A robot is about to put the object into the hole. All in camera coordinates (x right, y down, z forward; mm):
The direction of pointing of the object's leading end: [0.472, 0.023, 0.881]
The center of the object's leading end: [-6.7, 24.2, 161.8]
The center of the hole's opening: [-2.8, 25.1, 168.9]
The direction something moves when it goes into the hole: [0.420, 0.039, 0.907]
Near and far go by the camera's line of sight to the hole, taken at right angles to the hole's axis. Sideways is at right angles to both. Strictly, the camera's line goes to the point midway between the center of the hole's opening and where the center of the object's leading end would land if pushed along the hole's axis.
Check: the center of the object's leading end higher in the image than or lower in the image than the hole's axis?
higher

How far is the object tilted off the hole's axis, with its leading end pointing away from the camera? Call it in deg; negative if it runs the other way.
-3

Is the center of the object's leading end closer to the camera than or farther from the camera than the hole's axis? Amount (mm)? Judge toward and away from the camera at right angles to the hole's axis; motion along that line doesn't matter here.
farther, 0.4 mm
